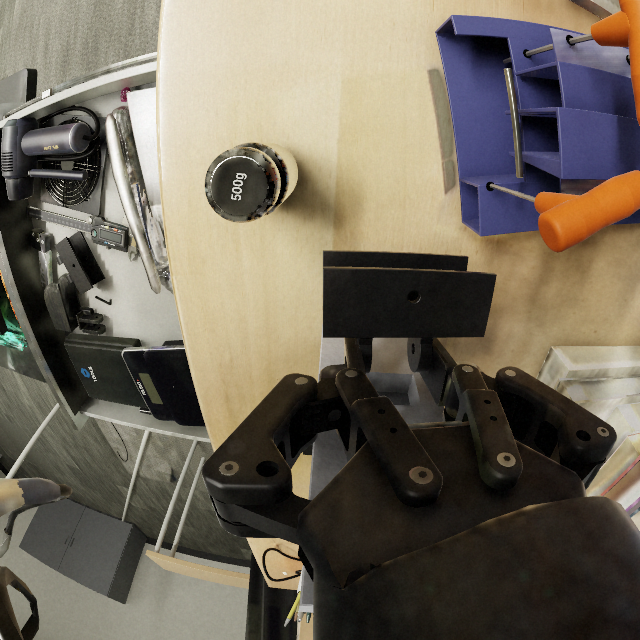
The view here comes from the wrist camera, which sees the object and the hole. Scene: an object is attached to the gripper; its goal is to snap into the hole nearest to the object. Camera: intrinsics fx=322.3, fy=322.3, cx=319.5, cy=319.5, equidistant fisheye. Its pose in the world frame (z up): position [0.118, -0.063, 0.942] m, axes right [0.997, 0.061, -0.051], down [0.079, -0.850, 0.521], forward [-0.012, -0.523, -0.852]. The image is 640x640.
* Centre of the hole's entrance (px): (384, 387)
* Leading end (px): (388, 369)
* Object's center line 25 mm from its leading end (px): (394, 325)
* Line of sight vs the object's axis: 57°

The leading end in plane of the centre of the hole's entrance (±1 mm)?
No
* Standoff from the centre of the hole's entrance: 11.4 mm
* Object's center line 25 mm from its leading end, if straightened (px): (398, 328)
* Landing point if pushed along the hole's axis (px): (384, 385)

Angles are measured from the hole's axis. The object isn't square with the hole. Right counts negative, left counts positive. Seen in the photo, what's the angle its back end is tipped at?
5°

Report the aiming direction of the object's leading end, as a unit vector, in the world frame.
[0.06, -0.99, 0.11]

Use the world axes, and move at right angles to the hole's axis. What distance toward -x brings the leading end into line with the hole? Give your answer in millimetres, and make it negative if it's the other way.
+0.3

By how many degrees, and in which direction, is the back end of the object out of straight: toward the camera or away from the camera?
5°, away from the camera

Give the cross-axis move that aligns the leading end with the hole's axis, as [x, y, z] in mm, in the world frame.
[-0.3, 0.0, 2.3]

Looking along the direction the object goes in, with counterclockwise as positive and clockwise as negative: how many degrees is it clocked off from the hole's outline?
2°

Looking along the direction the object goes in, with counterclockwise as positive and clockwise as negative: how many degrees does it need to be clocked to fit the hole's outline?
-2°

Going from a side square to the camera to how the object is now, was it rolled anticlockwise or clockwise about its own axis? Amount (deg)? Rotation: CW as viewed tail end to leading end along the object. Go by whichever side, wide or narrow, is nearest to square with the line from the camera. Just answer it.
14° anticlockwise

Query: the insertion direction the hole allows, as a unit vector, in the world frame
[0.00, -1.00, 0.00]
